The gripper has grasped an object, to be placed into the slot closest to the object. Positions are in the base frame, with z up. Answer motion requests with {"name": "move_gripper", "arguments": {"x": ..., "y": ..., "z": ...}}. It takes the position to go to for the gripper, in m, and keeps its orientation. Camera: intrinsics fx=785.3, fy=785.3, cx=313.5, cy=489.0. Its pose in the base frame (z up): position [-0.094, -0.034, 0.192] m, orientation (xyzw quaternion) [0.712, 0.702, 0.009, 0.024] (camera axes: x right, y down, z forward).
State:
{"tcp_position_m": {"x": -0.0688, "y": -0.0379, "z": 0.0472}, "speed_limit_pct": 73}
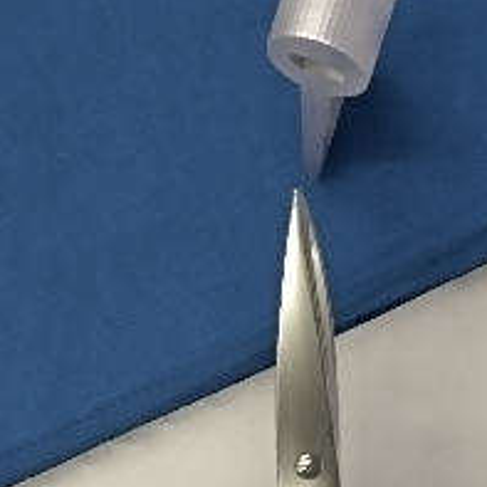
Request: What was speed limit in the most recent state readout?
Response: 73%
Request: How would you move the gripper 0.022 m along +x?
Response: {"name": "move_gripper", "arguments": {"x": -0.0468, "y": -0.0379, "z": 0.0472}}
